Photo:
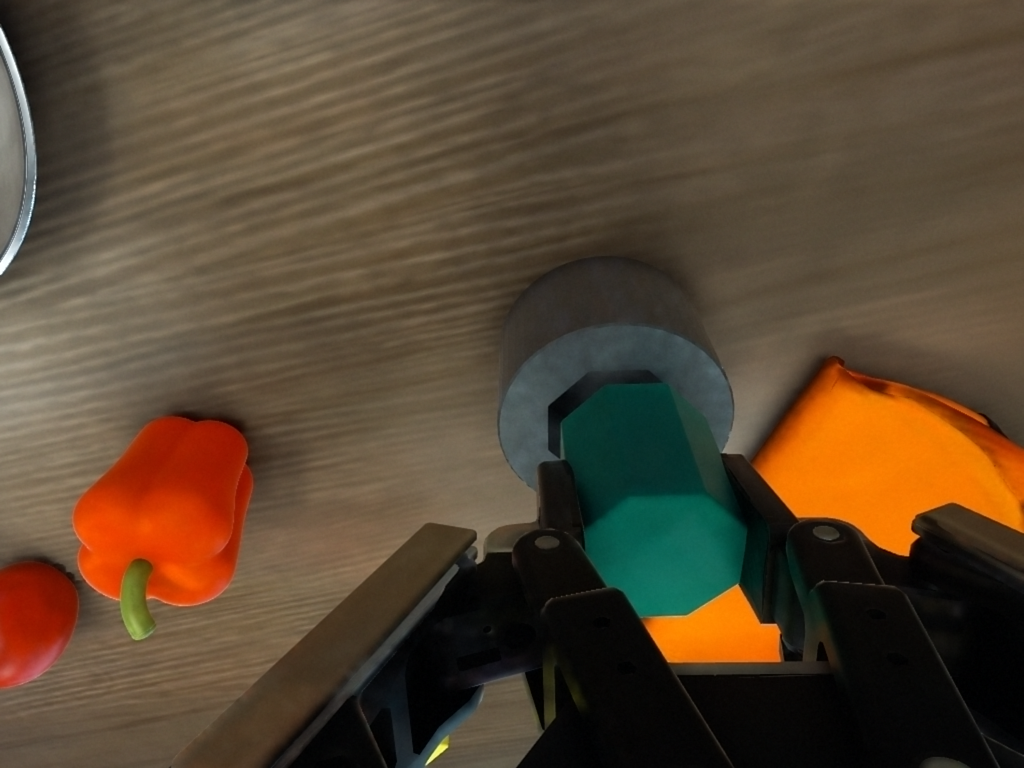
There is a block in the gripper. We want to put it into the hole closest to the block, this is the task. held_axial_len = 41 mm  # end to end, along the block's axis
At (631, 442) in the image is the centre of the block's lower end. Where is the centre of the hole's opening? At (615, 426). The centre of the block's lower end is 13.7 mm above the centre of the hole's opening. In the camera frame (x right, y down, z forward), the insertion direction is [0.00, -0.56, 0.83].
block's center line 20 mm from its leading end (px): (644, 494)
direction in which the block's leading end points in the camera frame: [-0.01, -0.54, 0.84]
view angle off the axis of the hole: 38 degrees
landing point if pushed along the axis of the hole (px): (624, 411)
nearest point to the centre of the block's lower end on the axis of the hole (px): (621, 458)

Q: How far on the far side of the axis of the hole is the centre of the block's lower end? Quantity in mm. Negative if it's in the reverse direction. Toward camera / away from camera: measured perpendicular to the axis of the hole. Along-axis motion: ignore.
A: -4.8

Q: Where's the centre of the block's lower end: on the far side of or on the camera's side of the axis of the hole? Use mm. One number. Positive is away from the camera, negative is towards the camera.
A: -4.8

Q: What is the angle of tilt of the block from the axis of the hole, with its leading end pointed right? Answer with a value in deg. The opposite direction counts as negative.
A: -1

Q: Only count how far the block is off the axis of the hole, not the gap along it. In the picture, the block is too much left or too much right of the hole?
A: Too much right

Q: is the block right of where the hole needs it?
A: yes
